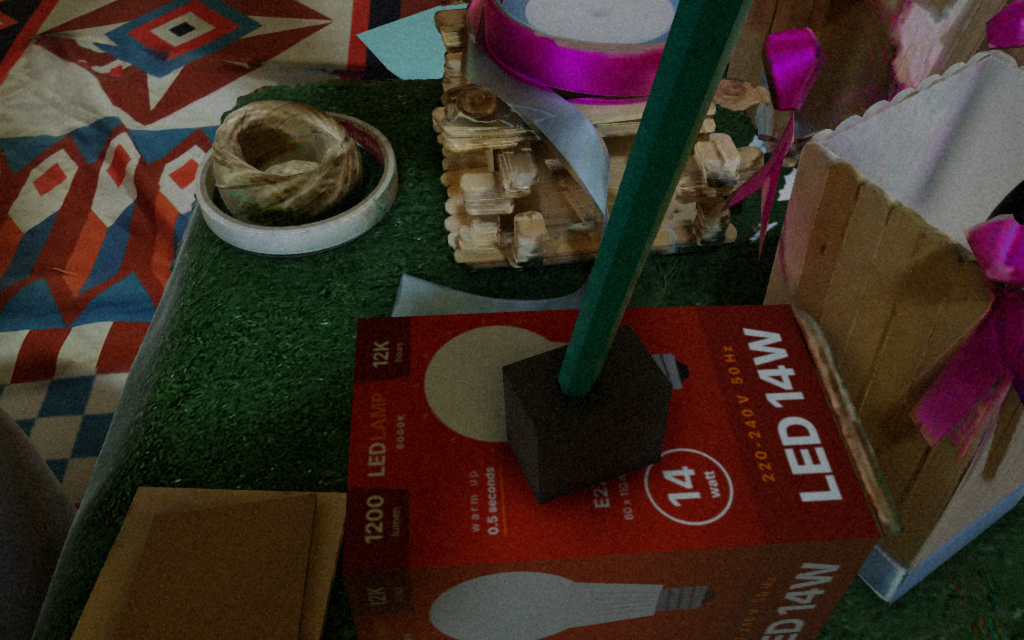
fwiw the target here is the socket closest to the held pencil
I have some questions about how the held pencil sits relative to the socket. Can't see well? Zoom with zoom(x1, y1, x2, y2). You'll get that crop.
zoom(470, 260, 680, 470)
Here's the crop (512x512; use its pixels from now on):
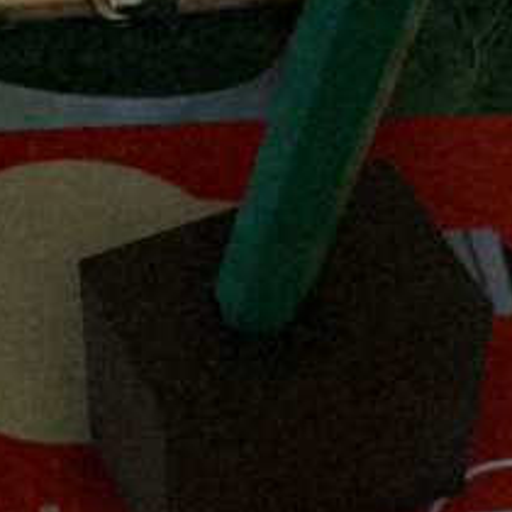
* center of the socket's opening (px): (263, 298)
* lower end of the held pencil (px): (257, 300)
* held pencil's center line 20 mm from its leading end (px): (298, 188)
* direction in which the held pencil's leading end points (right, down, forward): [-0.09, 0.49, 0.86]
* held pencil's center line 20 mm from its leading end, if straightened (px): (262, 138)
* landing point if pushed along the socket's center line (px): (256, 319)
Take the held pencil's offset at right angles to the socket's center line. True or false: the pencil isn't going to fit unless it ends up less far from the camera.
False
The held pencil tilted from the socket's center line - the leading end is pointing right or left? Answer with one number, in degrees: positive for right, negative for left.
-8
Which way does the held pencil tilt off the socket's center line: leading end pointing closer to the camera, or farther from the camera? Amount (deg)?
13° farther
